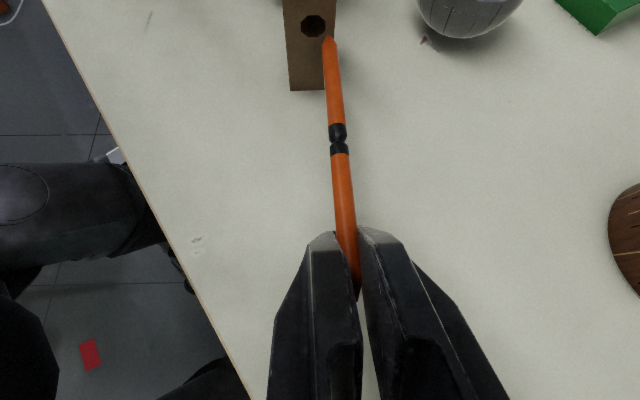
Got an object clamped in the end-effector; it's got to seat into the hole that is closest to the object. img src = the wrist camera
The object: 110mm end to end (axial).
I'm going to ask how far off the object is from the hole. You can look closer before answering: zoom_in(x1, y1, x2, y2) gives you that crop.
zoom_in(290, 0, 390, 100)
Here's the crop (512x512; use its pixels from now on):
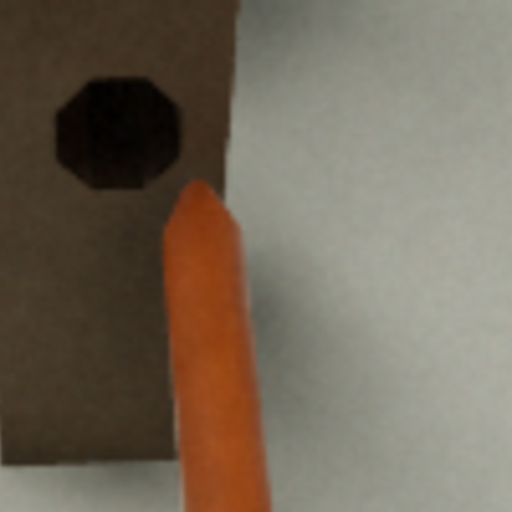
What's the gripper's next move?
Tilt the object's tail end 4° away from the camera, pivoting on its leading end. Shift the object 0.61 cm left and 0.42 cm toward the camera. Then slide it straight in.
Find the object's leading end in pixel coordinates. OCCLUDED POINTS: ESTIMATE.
(197, 194)
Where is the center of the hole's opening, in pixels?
(118, 136)
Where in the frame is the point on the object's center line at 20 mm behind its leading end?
(213, 367)
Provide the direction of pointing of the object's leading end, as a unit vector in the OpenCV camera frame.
[-0.05, -0.90, 0.43]
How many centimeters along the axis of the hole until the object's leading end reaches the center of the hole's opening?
0.28 cm
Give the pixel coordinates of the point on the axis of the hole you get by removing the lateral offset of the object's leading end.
(120, 160)
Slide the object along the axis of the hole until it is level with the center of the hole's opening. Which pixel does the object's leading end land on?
(194, 170)
